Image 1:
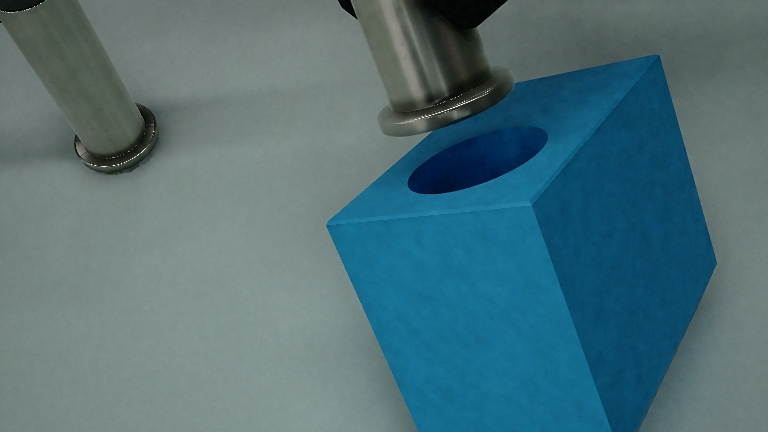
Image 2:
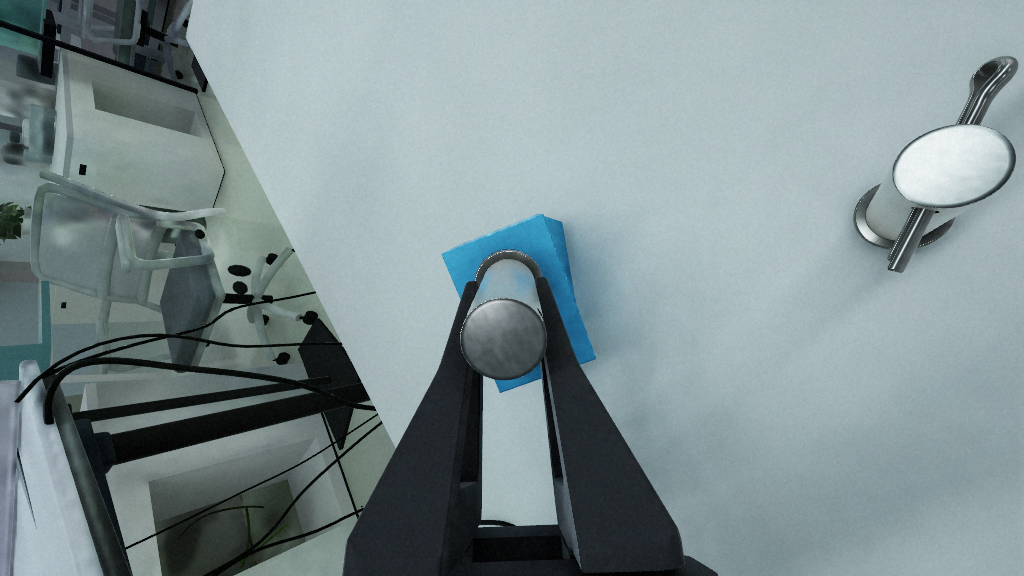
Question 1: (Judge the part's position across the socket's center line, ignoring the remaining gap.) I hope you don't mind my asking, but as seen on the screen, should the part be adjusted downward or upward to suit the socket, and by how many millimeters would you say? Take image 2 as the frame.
Downward, 1.9 mm

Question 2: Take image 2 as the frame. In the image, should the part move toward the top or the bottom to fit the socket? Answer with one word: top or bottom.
bottom
